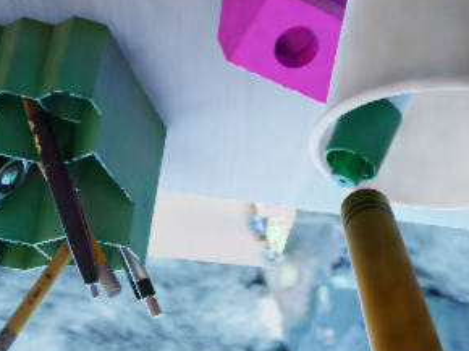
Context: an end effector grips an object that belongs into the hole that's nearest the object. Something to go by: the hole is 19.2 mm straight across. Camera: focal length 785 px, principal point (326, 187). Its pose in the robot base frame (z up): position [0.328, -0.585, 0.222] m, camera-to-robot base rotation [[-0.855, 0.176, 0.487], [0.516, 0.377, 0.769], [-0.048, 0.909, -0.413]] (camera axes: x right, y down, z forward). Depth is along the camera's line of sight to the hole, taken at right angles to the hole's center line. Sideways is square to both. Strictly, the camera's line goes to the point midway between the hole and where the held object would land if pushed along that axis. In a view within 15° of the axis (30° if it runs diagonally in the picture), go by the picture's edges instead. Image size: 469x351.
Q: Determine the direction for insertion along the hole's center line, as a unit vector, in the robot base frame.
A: [0.51, 0.19, -0.84]
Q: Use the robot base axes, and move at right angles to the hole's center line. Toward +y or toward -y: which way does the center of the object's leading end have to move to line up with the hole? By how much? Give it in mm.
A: 2.4 mm +y
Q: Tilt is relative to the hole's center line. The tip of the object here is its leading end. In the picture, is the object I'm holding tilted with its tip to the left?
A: No
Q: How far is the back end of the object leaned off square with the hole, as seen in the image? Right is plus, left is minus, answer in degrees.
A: -5°
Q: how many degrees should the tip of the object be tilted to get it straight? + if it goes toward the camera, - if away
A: +17°
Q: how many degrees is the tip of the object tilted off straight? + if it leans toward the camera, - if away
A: -17°
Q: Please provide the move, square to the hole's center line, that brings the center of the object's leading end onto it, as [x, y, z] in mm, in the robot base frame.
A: [-5.9, 2.4, -3.1]
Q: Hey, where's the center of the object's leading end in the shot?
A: (365, 209)
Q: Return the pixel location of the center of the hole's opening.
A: (296, 47)
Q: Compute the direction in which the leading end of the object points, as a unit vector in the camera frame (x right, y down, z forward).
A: [-0.09, -0.44, 0.90]
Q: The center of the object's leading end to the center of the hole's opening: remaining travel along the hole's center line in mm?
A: 101.8 mm
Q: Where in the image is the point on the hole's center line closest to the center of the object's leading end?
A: (385, 200)
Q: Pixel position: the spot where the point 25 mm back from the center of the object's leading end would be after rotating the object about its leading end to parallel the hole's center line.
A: (394, 263)
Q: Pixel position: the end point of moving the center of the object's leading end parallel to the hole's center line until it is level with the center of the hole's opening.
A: (281, 54)
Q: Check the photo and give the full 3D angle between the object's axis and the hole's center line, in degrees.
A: 18
